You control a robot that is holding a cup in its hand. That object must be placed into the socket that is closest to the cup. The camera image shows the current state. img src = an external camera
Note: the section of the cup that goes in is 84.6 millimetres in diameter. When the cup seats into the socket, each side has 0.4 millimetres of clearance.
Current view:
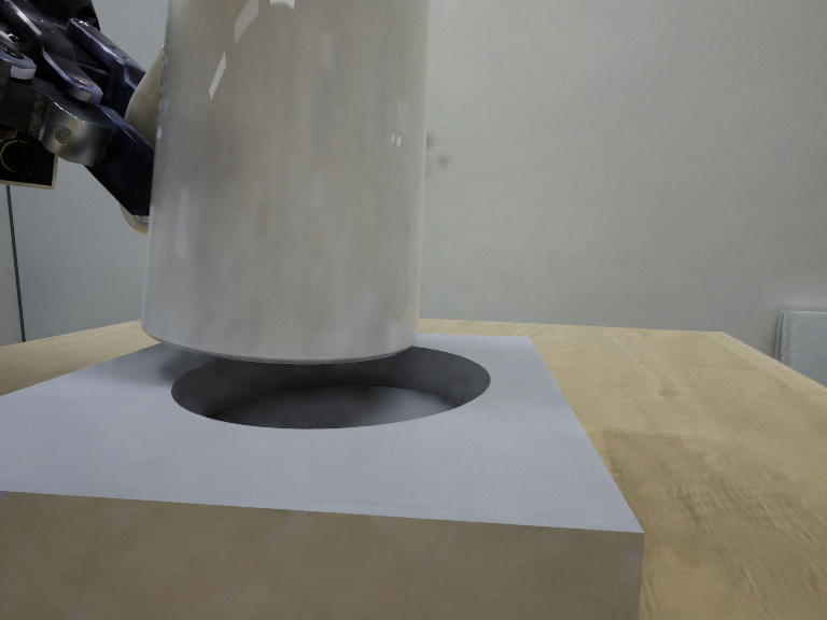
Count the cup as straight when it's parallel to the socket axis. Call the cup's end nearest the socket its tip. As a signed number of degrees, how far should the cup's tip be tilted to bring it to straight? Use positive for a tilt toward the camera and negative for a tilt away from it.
+2°
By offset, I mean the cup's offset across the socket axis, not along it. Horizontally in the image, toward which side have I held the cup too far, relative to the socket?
The left.
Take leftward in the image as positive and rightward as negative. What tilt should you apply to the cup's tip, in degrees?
-5°
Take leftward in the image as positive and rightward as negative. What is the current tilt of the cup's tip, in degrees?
5°
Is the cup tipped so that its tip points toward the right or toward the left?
Its tip points toward the left.
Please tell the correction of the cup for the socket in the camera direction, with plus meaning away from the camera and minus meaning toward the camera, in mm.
-26 mm
